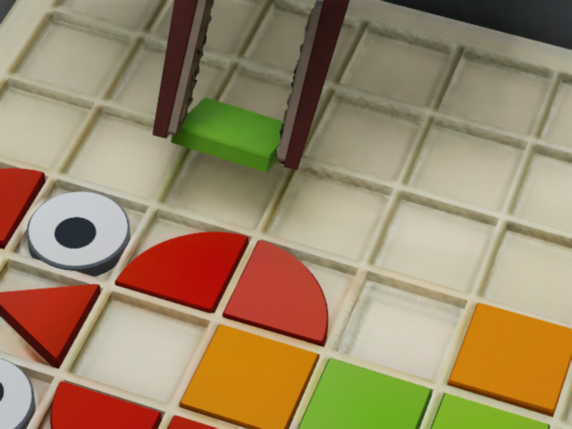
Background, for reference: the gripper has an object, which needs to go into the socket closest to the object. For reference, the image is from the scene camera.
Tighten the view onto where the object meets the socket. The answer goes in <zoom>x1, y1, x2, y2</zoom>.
<zoom>120, 30, 360, 270</zoom>
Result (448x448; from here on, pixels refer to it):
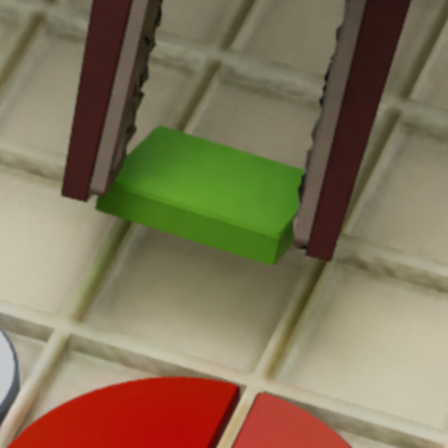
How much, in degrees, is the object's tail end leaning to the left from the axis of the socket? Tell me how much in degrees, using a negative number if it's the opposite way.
-12.2
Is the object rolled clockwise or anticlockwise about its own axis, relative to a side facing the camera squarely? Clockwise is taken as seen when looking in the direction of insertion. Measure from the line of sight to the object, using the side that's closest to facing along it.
clockwise
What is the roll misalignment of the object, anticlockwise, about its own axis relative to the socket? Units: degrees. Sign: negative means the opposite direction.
2.2
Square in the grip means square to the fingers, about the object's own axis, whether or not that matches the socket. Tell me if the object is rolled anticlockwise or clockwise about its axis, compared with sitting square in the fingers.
clockwise
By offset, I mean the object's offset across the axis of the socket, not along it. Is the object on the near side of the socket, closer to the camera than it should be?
No
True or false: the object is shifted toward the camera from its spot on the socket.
False
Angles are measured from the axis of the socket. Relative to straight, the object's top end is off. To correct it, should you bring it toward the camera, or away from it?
toward
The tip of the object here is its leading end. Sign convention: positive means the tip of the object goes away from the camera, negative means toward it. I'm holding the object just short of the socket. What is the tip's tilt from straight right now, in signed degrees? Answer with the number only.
-23.8
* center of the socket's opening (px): (200, 280)
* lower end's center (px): (210, 208)
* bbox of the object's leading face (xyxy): [93, 152, 323, 266]
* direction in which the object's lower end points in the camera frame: [-0.22, 0.89, 0.40]
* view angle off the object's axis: 68.3 degrees
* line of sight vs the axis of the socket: 42.7 degrees
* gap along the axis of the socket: 8.9 mm
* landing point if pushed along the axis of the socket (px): (210, 252)
